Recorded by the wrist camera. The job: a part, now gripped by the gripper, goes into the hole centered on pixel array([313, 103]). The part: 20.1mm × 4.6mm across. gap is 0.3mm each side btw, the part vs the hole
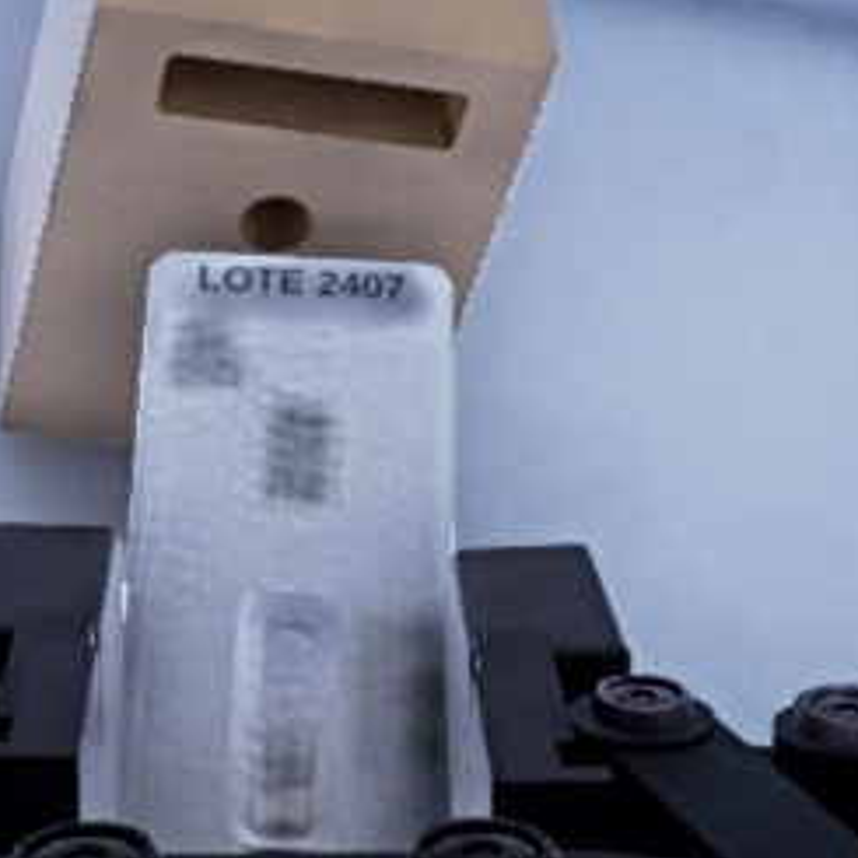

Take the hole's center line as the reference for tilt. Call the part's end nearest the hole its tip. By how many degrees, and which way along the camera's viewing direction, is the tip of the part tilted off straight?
8° toward the camera
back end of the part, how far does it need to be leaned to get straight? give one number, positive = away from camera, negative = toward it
-8°
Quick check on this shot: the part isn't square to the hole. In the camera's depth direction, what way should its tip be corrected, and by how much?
Away from the camera, 8°
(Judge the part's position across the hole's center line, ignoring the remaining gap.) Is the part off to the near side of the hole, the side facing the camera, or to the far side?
far
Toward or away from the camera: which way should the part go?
Toward the camera
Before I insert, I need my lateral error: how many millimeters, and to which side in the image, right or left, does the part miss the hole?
2 mm, left
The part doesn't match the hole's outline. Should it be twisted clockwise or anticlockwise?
clockwise
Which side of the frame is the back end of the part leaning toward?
Left
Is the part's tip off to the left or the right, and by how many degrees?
The right, 6°
